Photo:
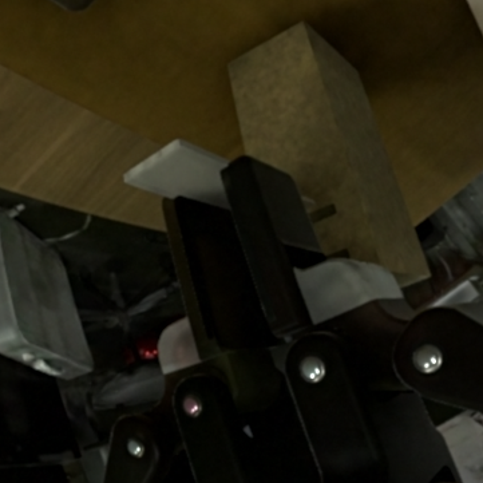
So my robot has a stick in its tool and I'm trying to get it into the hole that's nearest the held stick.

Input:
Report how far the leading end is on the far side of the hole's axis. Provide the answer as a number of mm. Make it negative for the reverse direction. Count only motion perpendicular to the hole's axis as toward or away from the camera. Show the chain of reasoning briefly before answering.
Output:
Leading end at x=297, y=212, hole at x=309, y=219
Gap along the axis ≈ 2.3 mm
Pushed straight in, it lands at x=301, y=214
Its miss has a component of 8.9 px further from the camera
Scale that way ≈ 3.2 px/mm
Offset = 8.9 / 3.2 = 2.8 mm
So: 2.8

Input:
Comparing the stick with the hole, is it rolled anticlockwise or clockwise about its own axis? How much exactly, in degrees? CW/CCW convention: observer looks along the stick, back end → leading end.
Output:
7° anticlockwise
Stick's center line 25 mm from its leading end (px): x=243, y=194
